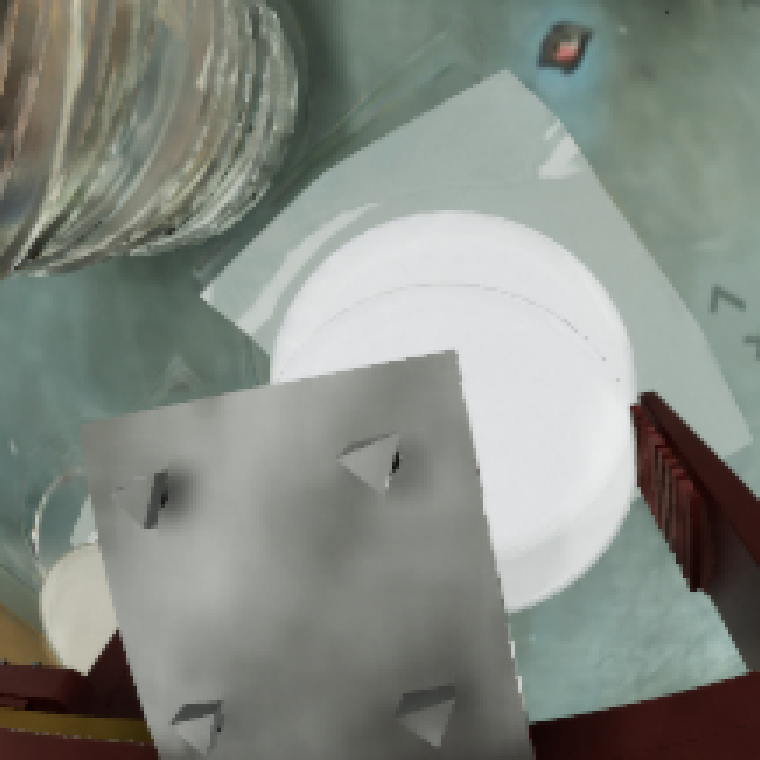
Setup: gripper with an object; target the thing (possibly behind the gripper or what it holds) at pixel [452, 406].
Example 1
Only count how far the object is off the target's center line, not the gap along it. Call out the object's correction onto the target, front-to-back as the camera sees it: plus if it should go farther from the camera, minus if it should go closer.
-13.4 mm

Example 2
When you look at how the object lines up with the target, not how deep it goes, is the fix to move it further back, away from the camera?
No
